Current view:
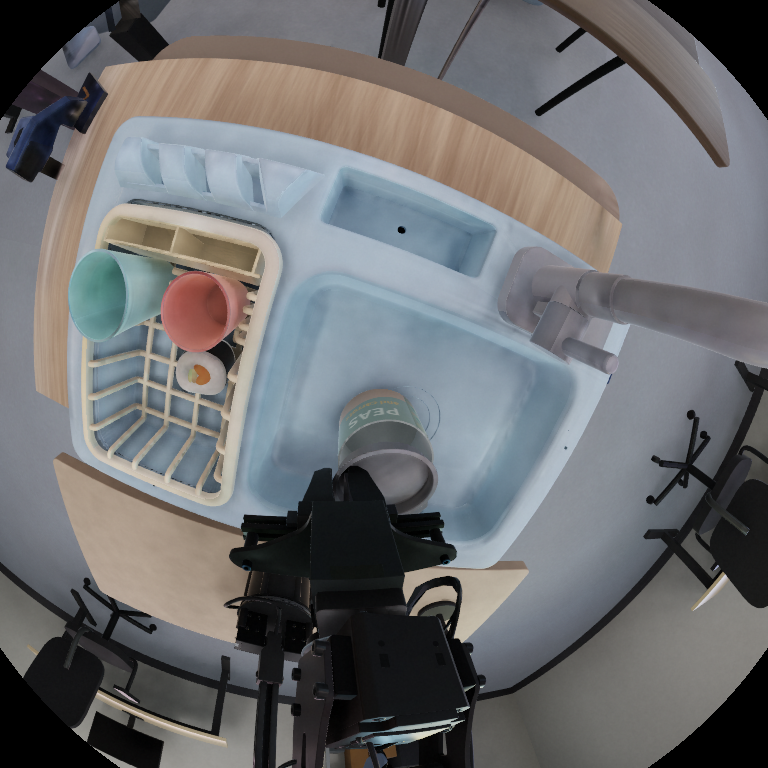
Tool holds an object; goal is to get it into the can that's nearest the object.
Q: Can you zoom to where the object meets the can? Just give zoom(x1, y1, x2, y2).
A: zoom(300, 360, 470, 530)
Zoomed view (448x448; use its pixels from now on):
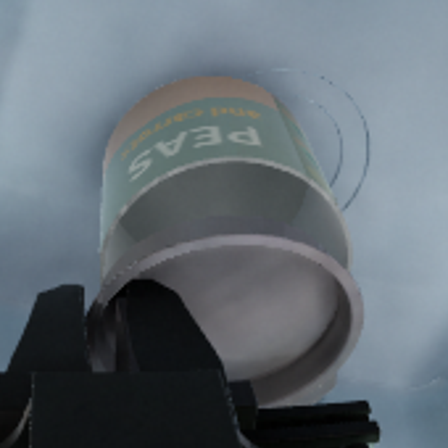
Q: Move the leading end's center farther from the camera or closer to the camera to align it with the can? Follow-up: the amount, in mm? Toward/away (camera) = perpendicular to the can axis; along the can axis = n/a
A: closer, 5 mm
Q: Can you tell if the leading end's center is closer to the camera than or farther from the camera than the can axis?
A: farther
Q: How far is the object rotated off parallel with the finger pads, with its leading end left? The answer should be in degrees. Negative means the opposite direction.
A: -1
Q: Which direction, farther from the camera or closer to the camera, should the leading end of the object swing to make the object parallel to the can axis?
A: farther
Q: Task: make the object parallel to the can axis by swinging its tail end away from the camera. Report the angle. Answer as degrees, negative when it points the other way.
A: -11
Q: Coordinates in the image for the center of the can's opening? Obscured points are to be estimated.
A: [227, 271]
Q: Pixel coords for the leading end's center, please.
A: [219, 307]
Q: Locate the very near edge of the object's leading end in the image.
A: [201, 217]
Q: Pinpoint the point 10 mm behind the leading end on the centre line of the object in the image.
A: [225, 337]
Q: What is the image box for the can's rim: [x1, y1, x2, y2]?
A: [103, 161, 346, 365]
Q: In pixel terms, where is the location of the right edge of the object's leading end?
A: [340, 283]
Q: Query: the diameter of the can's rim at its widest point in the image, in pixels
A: 246 px
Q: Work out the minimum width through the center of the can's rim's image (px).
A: 201 px
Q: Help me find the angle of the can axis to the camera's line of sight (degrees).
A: 34 degrees
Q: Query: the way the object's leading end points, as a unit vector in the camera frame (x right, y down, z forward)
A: [-0.13, -0.51, 0.85]
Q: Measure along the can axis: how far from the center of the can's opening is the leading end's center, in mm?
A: 7 mm
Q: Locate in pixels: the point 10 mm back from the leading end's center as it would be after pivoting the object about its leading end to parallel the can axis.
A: [224, 331]
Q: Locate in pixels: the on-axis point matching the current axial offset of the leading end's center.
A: [230, 287]
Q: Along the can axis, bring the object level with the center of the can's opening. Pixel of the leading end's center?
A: [217, 291]
